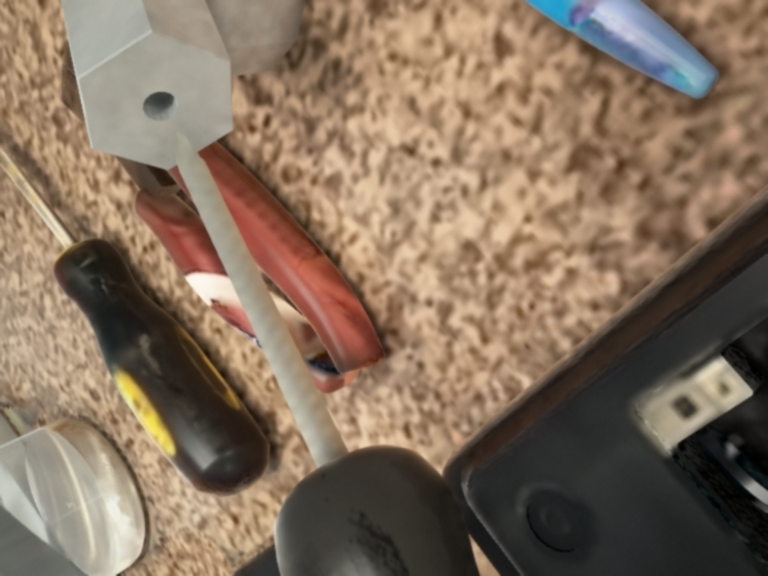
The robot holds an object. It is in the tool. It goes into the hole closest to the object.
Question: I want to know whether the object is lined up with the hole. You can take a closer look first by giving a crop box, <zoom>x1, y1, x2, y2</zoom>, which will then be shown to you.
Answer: <zoom>40, 30, 250, 240</zoom>
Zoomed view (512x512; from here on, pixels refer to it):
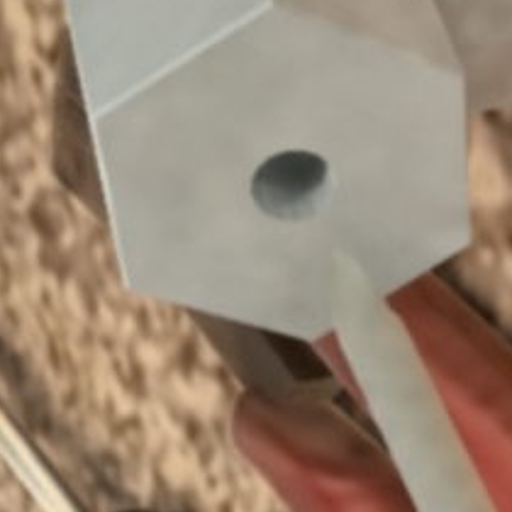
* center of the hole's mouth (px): (294, 186)
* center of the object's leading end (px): (332, 252)
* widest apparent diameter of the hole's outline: 85 px
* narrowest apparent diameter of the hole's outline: 69 px
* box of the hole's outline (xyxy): [251, 150, 336, 221]
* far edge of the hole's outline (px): (304, 219)
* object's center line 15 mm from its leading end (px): (393, 378)
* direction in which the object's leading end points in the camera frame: [-0.44, -0.73, 0.53]
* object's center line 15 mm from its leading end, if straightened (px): (371, 374)
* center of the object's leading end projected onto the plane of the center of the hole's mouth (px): (321, 216)
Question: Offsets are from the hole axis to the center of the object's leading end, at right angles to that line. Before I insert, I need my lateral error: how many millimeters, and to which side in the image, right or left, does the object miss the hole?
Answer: 1.3 mm, right
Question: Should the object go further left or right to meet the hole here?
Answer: left
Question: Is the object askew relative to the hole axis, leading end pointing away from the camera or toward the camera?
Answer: toward
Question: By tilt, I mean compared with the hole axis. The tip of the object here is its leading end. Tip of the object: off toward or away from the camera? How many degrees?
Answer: Toward, 4°
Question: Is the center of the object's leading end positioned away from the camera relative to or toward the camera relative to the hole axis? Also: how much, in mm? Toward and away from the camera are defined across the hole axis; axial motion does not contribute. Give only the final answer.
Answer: away, 3.4 mm
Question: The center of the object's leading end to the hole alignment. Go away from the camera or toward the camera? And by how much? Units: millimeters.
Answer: toward, 3.4 mm
